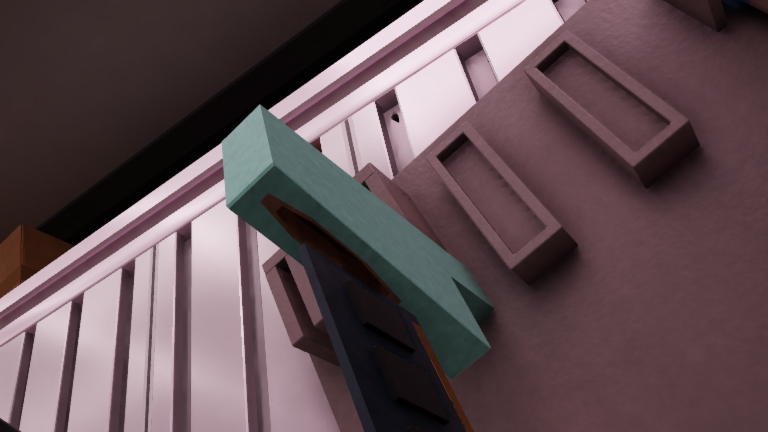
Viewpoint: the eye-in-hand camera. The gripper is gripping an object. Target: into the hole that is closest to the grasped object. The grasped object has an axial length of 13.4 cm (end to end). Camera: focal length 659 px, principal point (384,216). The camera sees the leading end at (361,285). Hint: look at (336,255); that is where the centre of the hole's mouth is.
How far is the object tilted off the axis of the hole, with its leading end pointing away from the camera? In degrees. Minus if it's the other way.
-12
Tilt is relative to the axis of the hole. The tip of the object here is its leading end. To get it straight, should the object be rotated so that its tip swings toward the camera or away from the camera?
Away from the camera
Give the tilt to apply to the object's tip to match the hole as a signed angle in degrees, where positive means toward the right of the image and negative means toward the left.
+4°
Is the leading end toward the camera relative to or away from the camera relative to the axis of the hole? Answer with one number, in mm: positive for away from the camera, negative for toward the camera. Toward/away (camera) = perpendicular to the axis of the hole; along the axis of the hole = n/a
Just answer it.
-6.8
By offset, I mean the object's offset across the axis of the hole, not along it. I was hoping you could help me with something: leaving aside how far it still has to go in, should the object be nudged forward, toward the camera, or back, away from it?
back
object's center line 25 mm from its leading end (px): (419,412)
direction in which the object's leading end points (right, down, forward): [-0.34, -0.62, 0.71]
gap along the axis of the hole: 20.4 mm
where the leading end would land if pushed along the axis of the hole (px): (339,222)
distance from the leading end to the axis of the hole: 7.2 mm
